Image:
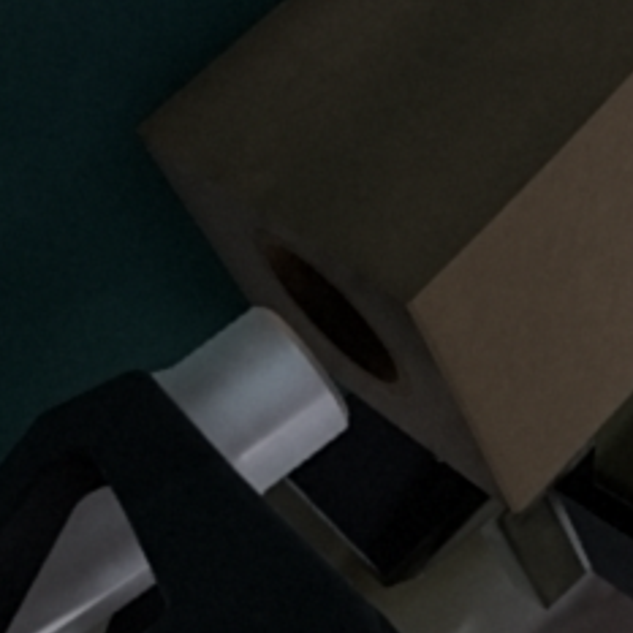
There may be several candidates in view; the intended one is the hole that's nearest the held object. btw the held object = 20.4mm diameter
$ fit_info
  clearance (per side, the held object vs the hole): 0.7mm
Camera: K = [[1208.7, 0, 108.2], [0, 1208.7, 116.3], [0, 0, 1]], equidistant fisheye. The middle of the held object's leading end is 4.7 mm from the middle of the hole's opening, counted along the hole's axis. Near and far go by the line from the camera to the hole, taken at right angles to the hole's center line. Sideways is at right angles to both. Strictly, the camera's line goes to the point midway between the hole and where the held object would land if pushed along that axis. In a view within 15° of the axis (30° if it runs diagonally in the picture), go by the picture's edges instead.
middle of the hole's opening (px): [330, 314]
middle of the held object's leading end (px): [306, 362]
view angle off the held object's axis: 82 degrees
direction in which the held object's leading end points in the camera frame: [0.81, -0.57, 0.13]
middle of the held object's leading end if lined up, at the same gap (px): [300, 342]
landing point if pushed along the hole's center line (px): [334, 336]
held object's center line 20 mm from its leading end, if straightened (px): [180, 478]
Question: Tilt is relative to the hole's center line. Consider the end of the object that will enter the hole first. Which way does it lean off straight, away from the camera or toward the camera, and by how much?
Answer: Toward the camera, 2°
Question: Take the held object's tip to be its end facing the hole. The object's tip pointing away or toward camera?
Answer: toward
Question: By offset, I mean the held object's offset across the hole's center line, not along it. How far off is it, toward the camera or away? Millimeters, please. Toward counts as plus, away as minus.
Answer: -6.7 mm
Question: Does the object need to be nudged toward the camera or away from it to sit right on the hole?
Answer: Toward it
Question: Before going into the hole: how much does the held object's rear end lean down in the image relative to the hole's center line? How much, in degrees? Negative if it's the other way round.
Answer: -6
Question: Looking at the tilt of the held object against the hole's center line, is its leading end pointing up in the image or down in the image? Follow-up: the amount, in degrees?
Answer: 6 degrees down
